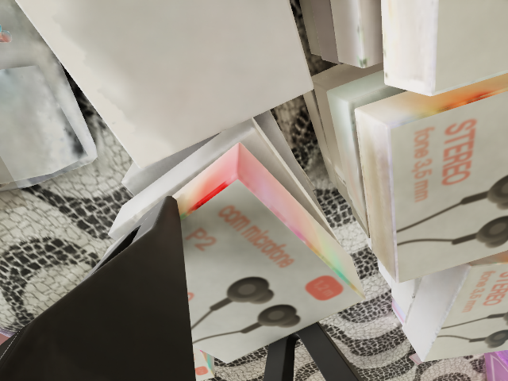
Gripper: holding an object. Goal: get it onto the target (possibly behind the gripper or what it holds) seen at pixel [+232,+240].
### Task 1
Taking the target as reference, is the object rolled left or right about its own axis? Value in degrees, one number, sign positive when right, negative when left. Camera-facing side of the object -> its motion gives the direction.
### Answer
-6

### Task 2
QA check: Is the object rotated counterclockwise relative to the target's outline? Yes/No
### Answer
Yes
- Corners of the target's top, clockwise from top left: (107, 235), (254, 128), (340, 245), (217, 317)

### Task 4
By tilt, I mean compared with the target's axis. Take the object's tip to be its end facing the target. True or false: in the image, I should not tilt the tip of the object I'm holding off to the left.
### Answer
False

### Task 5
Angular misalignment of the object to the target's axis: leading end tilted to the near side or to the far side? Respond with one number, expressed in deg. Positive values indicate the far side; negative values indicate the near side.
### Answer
-5

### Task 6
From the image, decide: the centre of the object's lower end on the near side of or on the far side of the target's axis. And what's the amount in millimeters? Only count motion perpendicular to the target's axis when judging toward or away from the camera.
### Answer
0 mm
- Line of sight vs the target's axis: 39°
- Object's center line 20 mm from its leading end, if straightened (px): (236, 287)
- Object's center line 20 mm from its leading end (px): (231, 290)
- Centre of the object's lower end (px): (233, 251)
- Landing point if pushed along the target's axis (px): (232, 241)
